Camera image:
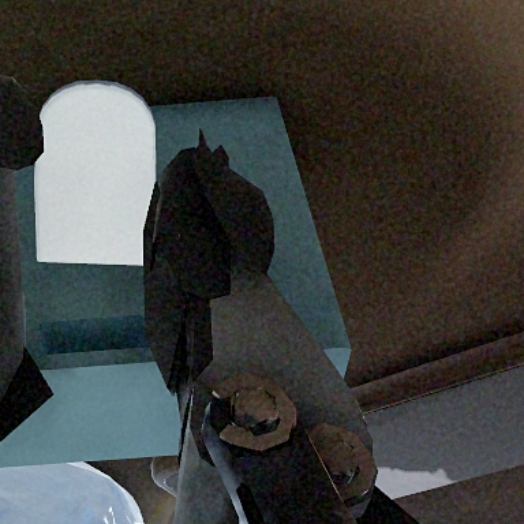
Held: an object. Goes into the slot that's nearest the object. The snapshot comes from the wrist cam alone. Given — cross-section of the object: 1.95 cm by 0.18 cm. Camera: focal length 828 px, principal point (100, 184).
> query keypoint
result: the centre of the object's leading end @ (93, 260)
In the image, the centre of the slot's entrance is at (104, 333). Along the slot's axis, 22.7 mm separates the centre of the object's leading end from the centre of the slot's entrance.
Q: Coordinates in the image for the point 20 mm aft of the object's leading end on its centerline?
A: (95, 172)
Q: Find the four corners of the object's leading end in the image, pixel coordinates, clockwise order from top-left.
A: (37, 255), (149, 258), (149, 266), (36, 262)
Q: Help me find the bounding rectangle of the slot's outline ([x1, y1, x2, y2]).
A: [38, 312, 171, 355]
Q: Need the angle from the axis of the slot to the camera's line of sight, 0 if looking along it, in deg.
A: 34
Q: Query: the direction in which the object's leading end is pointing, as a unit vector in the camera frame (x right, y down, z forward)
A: [-0.02, 0.75, 0.66]
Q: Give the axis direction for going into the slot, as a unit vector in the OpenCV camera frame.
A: [0.07, 0.69, 0.72]
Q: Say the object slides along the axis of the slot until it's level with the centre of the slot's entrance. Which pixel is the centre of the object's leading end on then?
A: (102, 335)
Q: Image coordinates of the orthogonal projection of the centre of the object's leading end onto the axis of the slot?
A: (95, 259)
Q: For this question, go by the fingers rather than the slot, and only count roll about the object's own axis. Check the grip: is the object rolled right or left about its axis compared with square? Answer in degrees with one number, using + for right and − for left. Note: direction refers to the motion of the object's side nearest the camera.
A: 0
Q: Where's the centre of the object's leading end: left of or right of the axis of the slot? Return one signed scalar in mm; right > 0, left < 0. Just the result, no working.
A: 0
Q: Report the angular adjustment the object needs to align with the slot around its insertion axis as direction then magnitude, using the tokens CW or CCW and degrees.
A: CCW 4
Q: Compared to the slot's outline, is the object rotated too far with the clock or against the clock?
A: with
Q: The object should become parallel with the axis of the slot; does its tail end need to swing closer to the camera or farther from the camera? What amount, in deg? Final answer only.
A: 4° closer
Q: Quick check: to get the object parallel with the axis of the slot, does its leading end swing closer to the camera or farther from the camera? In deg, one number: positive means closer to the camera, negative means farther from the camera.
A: -4
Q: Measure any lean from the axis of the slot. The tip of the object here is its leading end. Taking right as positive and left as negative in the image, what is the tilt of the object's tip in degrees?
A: -5°
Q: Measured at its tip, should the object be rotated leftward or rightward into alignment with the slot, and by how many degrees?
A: Rightward, 5°
